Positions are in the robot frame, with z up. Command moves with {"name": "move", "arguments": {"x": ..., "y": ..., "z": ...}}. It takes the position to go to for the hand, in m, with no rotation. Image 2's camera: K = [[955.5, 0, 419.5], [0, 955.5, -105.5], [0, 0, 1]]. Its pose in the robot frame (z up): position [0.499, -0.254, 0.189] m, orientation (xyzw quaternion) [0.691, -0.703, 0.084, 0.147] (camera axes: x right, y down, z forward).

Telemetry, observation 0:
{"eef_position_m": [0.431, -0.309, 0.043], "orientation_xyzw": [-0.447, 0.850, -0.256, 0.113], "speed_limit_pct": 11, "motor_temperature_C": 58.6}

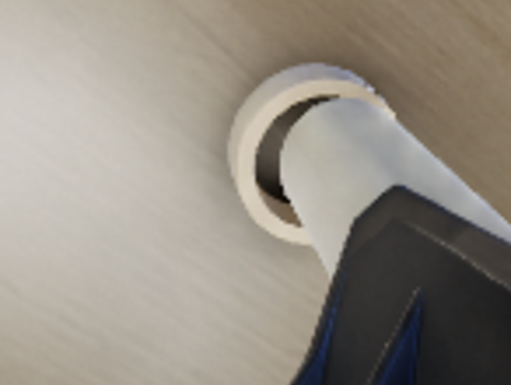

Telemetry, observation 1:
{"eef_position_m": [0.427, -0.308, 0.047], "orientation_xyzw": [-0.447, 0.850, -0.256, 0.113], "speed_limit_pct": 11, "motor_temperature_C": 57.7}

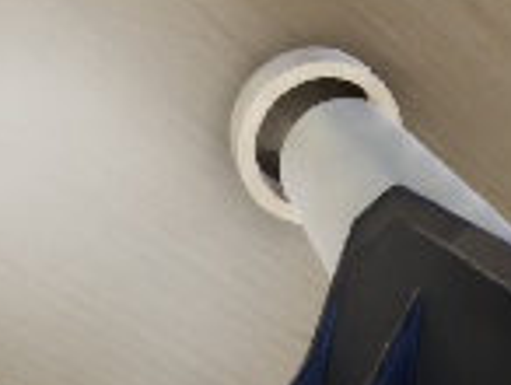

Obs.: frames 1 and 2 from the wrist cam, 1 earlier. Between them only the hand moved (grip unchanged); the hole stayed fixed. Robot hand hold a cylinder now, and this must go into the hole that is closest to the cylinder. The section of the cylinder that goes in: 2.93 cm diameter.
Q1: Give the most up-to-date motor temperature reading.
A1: 57.7 C

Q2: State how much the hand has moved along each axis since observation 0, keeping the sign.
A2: [-0.004, 0.001, 0.004]

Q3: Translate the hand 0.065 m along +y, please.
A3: {"name": "move", "arguments": {"x": 0.427, "y": -0.243, "z": 0.047}}
